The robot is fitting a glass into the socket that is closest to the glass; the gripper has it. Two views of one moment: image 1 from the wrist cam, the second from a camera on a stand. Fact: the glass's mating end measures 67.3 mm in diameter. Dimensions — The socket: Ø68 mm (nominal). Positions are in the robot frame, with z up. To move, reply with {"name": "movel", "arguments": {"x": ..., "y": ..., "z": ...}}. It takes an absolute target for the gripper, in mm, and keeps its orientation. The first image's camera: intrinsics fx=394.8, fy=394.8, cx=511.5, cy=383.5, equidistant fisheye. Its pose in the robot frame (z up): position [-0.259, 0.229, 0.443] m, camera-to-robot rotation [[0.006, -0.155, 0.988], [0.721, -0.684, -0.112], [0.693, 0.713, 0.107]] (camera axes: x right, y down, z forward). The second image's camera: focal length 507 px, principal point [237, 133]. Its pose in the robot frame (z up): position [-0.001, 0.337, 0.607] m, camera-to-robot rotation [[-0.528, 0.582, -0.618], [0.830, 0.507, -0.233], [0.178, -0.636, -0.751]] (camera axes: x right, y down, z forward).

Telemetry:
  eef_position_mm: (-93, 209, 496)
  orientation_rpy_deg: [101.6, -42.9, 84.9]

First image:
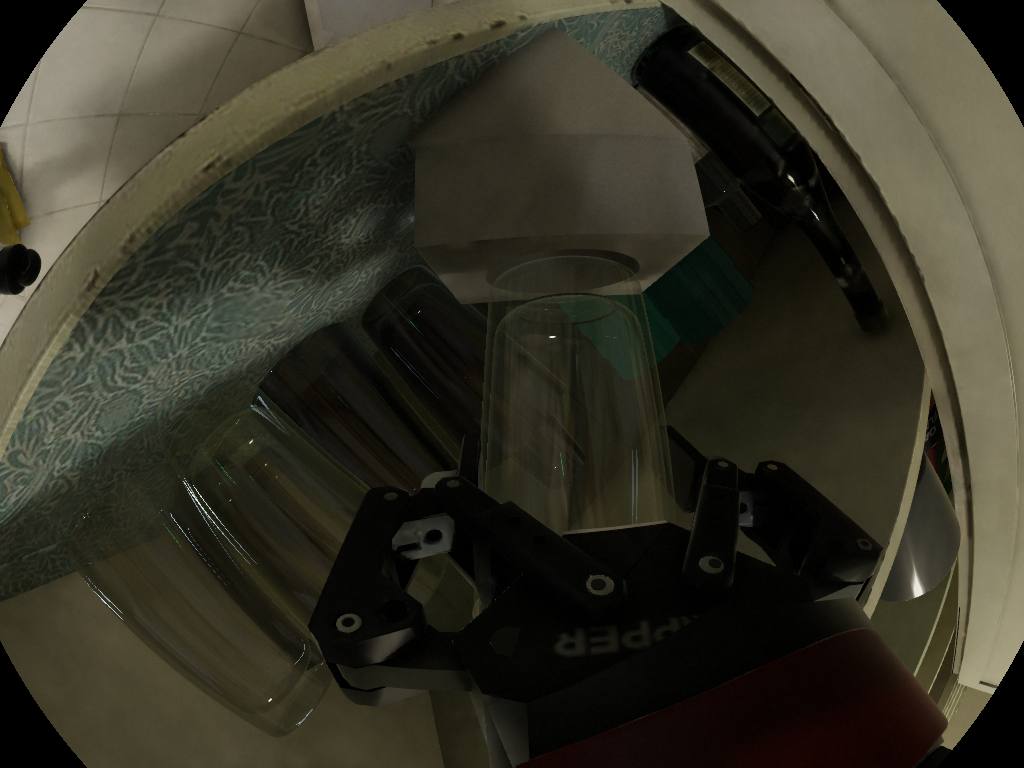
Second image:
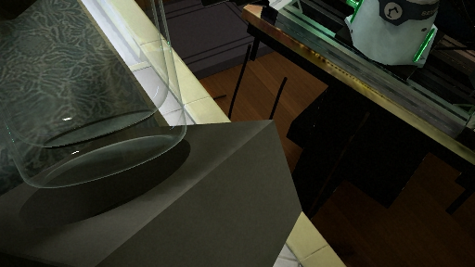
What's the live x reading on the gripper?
-93
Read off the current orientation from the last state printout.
[101.6, -42.9, 84.9]
